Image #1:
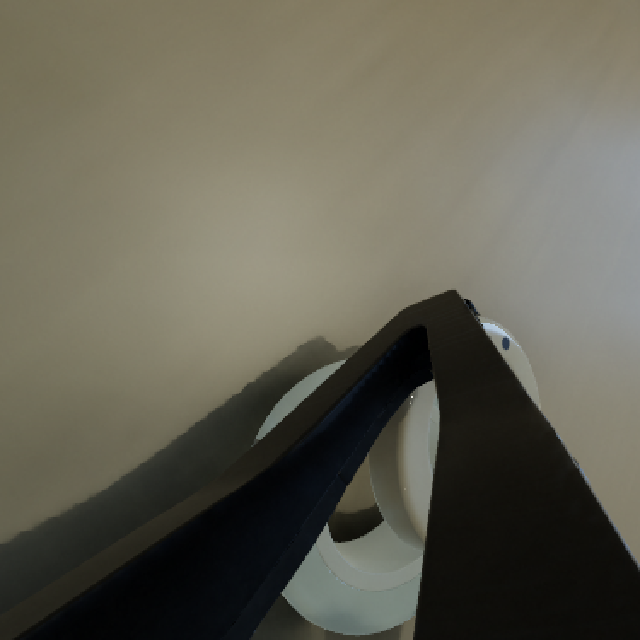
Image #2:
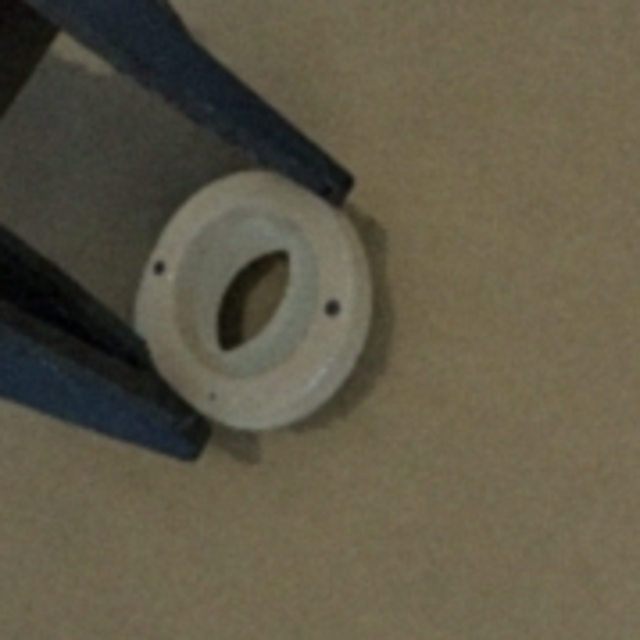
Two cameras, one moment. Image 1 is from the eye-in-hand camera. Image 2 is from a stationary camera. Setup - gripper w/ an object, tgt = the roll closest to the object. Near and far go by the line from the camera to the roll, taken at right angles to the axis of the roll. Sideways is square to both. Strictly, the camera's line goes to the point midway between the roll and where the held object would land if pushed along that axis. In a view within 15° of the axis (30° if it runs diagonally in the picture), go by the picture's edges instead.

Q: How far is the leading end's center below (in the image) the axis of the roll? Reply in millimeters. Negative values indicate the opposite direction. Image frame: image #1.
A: -12
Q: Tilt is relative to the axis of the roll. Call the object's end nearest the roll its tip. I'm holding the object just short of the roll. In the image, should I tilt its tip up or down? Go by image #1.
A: Up
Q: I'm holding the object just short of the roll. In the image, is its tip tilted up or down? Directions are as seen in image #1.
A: Down
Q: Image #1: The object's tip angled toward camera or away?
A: toward
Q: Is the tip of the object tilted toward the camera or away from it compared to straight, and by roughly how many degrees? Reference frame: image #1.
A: Toward the camera, 11.3°
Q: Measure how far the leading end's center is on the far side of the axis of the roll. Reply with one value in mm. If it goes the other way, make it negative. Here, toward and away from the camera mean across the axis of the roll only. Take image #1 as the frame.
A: 4
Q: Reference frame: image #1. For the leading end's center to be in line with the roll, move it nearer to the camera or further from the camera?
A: nearer
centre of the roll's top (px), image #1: (396, 487)
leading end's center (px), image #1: (448, 426)
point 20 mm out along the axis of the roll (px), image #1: (467, 518)
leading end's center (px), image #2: (263, 294)
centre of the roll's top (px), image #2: (227, 279)
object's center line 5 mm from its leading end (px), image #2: (249, 289)
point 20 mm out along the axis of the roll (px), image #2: (165, 234)
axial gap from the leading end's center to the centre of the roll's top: 5 mm
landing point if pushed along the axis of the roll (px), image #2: (277, 305)
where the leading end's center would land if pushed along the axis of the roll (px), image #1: (432, 423)
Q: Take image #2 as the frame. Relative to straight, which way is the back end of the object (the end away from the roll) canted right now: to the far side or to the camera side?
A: Camera side
